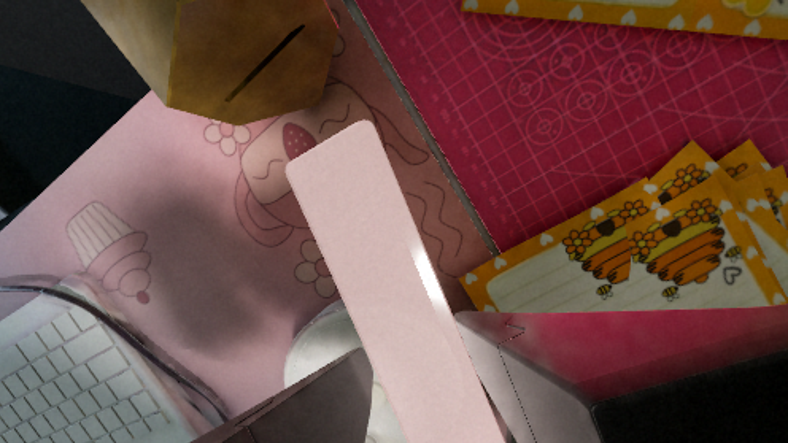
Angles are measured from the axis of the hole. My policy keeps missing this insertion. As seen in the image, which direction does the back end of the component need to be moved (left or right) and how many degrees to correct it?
Right, 14 degrees
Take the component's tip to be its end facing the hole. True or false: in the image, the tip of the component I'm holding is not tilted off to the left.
True
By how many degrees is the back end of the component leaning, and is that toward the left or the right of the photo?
14°, toward the left.
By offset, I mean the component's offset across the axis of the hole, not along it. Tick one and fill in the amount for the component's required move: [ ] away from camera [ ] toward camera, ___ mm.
Away from camera, 5.6 mm
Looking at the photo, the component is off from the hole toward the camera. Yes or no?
Yes
